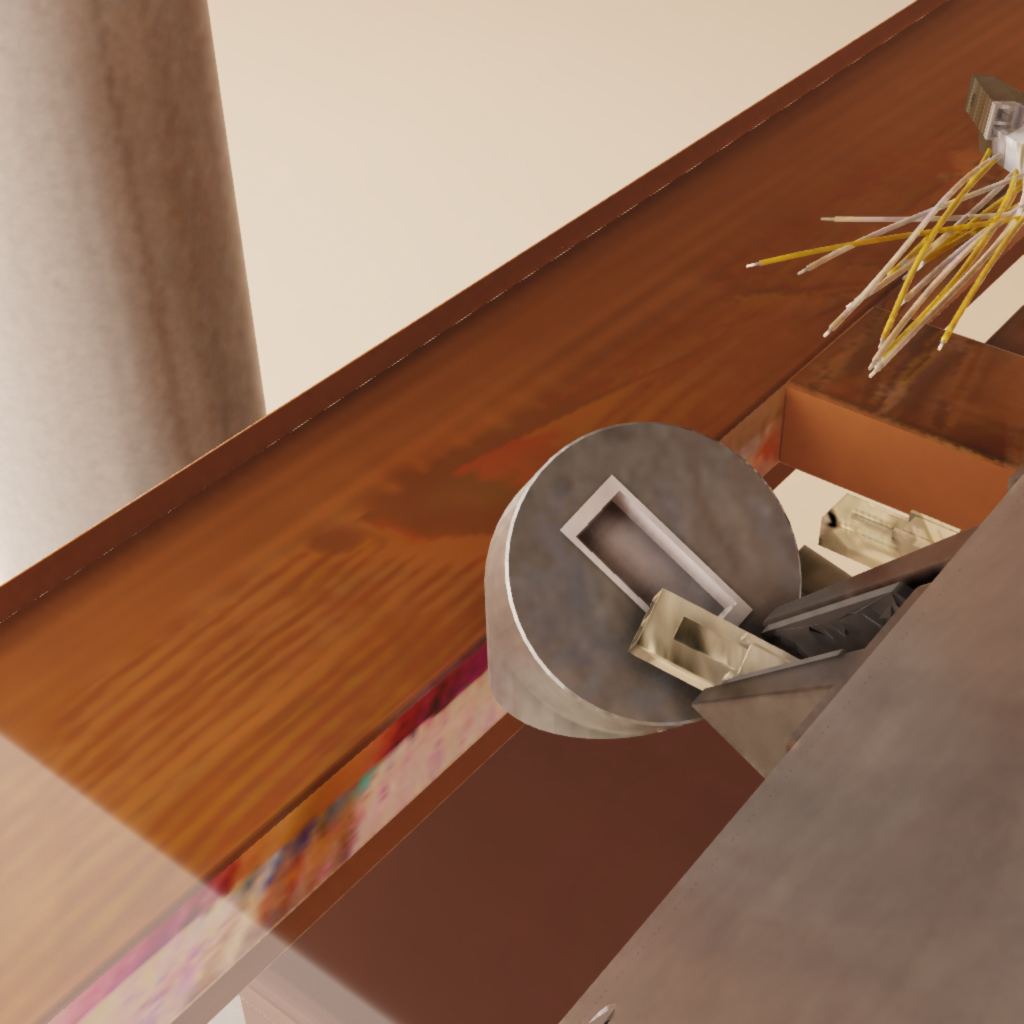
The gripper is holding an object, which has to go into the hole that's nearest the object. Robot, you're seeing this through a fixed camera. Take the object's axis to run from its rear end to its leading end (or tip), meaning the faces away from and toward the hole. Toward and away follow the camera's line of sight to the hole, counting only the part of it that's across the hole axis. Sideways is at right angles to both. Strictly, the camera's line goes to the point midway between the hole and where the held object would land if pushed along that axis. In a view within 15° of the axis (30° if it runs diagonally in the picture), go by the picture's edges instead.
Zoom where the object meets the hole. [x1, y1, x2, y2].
[450, 430, 1000, 980]
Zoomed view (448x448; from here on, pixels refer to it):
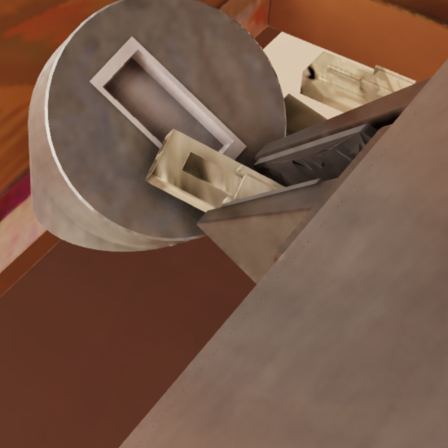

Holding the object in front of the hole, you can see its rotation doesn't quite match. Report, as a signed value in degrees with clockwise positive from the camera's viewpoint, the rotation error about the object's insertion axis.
-16 degrees

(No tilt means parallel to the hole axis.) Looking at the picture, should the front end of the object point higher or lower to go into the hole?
higher

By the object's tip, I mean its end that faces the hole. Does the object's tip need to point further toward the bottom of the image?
No

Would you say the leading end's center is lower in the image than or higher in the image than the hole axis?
Lower

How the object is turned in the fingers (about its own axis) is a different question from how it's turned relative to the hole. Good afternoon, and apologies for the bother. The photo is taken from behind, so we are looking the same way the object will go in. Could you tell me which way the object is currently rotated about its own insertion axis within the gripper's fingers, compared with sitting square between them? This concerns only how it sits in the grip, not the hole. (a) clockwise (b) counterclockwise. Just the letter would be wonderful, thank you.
b

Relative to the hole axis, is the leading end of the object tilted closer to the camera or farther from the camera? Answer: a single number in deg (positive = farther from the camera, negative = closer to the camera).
2

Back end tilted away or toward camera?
toward

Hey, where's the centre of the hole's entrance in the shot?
[168, 114]

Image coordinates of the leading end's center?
[213, 188]

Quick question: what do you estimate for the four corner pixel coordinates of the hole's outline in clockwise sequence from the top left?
[137, 49], [233, 140], [199, 179], [102, 86]

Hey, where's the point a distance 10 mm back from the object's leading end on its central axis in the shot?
[226, 180]

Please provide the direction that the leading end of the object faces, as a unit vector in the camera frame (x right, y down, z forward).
[-0.14, 0.27, 0.95]

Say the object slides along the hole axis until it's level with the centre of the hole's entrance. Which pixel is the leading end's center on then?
[204, 192]

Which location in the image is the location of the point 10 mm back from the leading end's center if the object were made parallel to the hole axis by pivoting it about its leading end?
[229, 183]

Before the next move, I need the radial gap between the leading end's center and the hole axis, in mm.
18.6 mm
